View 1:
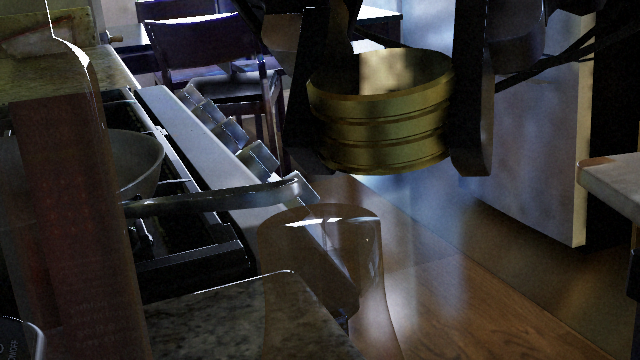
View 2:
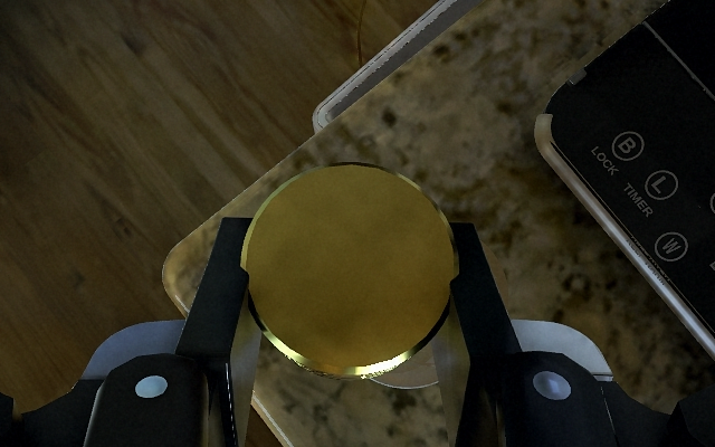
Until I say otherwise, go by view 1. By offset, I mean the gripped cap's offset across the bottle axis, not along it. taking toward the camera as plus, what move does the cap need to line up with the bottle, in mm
-6.3 mm

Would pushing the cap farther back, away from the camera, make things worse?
No

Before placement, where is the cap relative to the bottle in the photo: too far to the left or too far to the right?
It's too far to the right.

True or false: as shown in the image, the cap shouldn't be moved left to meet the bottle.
False

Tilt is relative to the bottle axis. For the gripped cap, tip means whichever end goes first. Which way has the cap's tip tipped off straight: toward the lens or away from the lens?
Away from the lens, by 6°.

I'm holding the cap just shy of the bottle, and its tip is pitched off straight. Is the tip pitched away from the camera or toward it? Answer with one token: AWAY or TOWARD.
AWAY

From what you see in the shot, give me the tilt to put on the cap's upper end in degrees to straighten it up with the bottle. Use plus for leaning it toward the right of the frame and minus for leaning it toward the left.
3°

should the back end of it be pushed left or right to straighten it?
right
